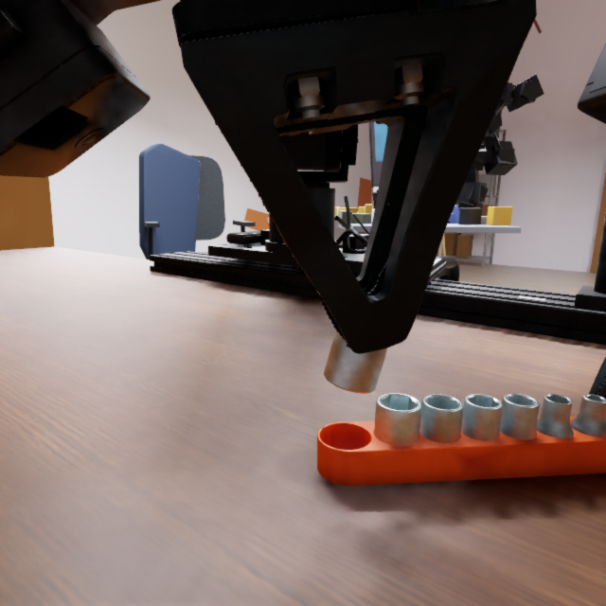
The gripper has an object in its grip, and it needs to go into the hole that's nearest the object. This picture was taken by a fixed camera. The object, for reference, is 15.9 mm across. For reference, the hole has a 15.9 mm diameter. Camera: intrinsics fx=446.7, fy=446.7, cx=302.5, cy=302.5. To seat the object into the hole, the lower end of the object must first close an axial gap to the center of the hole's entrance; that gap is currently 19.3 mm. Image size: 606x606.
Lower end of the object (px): (348, 382)
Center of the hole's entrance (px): (345, 435)
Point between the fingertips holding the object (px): (370, 335)
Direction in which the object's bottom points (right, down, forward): [-0.25, 0.95, 0.20]
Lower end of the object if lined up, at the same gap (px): (347, 377)
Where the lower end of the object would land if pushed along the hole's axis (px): (346, 440)

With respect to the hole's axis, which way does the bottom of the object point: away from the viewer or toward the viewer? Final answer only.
Toward

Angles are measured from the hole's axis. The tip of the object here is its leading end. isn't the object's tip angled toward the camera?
yes

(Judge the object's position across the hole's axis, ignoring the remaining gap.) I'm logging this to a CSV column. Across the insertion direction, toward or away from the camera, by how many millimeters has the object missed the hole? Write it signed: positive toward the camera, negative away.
3.1

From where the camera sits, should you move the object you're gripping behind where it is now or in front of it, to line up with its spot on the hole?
Behind

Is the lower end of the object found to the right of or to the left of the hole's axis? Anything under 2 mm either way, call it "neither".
neither

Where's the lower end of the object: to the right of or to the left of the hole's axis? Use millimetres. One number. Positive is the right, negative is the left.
0.5

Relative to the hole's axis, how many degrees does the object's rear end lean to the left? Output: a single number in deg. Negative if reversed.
-14

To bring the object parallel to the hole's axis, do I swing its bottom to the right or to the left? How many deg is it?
Right, 14°
